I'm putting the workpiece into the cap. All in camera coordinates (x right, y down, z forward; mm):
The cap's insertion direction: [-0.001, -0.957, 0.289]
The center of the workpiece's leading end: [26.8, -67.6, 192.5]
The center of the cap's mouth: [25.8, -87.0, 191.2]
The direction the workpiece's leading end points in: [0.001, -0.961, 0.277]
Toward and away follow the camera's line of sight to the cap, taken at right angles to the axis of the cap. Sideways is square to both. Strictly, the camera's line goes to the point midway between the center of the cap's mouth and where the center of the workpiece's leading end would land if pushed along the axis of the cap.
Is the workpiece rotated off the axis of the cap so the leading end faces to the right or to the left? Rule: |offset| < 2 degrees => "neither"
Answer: neither
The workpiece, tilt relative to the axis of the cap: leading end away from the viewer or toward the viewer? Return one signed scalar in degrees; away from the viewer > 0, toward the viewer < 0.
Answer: -1
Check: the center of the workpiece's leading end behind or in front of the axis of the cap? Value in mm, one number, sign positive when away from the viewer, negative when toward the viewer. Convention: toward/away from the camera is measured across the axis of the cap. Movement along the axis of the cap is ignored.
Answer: 7.0
